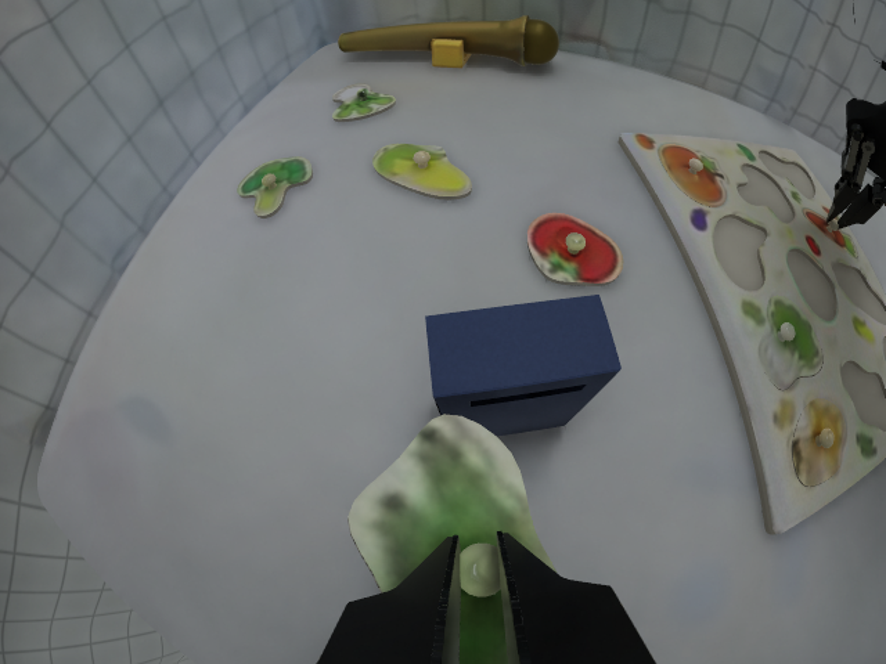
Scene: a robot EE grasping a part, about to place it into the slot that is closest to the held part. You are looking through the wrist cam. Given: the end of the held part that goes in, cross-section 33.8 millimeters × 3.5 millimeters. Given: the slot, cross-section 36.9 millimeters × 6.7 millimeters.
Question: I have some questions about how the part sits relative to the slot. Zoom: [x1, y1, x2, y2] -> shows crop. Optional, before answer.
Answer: [180, 144, 700, 664]
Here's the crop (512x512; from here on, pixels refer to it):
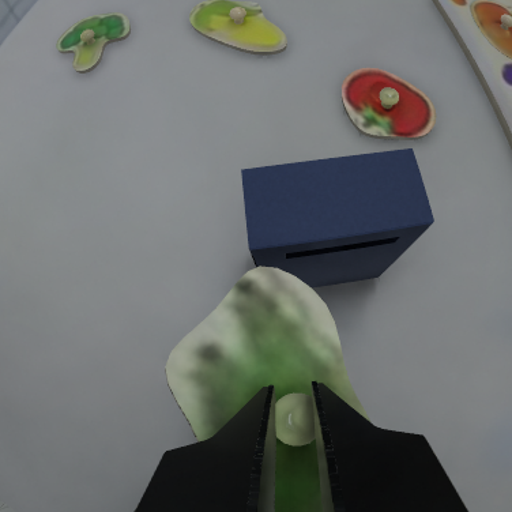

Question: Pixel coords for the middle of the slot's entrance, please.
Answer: (342, 248)

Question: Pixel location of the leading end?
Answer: (266, 269)

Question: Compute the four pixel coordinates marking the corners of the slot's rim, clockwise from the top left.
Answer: (285, 253), (400, 236), (395, 242), (285, 258)

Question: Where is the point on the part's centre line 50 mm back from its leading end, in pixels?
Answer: (287, 463)

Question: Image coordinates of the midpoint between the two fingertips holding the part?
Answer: (293, 390)

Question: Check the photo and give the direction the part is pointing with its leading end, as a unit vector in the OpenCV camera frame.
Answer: [-0.09, -0.78, 0.62]

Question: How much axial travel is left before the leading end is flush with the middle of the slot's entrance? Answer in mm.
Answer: 7 mm

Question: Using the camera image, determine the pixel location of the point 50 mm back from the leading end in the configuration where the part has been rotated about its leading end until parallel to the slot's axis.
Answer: (287, 456)

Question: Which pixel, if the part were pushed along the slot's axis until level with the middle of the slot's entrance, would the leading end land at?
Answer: (263, 243)

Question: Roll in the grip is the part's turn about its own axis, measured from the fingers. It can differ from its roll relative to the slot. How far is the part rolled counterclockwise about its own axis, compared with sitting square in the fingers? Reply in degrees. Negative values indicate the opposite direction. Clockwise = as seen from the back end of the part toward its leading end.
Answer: -24

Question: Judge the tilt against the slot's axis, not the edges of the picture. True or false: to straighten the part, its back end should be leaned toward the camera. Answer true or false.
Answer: false

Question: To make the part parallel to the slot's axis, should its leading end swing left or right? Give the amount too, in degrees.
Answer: Right, 1°

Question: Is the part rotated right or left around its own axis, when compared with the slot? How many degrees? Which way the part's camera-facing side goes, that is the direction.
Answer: Right, 24°

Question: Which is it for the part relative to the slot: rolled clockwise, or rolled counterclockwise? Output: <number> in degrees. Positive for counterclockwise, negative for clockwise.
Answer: -24

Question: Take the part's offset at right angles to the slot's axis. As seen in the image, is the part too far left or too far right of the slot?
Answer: Too far left

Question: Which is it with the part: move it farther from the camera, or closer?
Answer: Move it farther from the camera, 18 mm.
